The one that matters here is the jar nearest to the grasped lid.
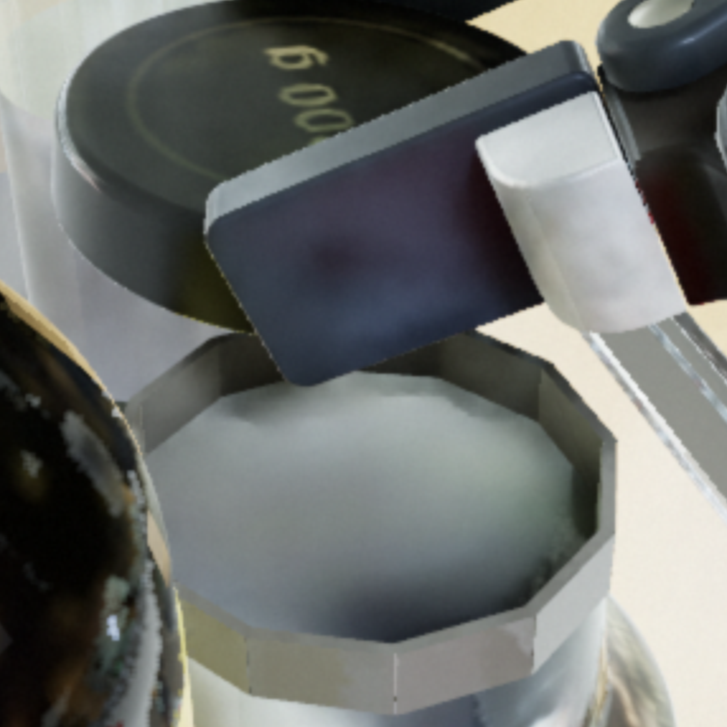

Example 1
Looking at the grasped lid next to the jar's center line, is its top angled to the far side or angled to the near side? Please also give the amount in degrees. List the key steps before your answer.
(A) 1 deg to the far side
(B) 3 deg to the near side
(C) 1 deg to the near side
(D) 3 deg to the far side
If it were straight, the grasped lid would be seen about 58° from end-on
It's seen about 59° from end-on
Its top leans 59 - 58 = 1° to the far side, so its bottom points to the near side
Answer: A

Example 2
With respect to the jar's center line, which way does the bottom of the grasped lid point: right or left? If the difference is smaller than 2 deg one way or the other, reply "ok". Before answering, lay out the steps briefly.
Bottom at (310, 193)
10 mm back along its center line: (317, 116)
If it were straight, that would be at (307, 117)
The difference has a component of 9.7 px right
At about 9.17 px/mm, that's 9.7 / 9.17 = 1.1 mm
Its top leans asin(1.1 / 10) = 6° that way, so its bottom points left
Answer: Left

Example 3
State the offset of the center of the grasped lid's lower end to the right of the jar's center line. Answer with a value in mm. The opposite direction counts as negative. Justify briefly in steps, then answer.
Bottom at (310, 193), jar at (354, 458)
Gap along the axis ≈ 11.8 mm
Pushed straight on, it lands at (313, 278)
Its miss has a component of 36.7 px left
Scale that way ≈ 9.21 px/mm
Offset = 36.7 / 9.21 = 4.0 mm
Answer: -4.0

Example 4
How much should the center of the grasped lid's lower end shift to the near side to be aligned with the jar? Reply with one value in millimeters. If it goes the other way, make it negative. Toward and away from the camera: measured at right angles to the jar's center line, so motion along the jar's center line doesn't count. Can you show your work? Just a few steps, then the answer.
Bottom at (310, 193), jar at (354, 458)
Gap along the axis ≈ 11.8 mm
Pushed straight on, it lands at (313, 278)
Its miss has a component of 180.9 px to the far side
Scale that way ≈ 5.59 px/mm
Offset = 180.9 / 5.59 = 32.4 mm
Answer: 32.4
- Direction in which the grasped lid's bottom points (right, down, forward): [0.01, 0.82, 0.58]
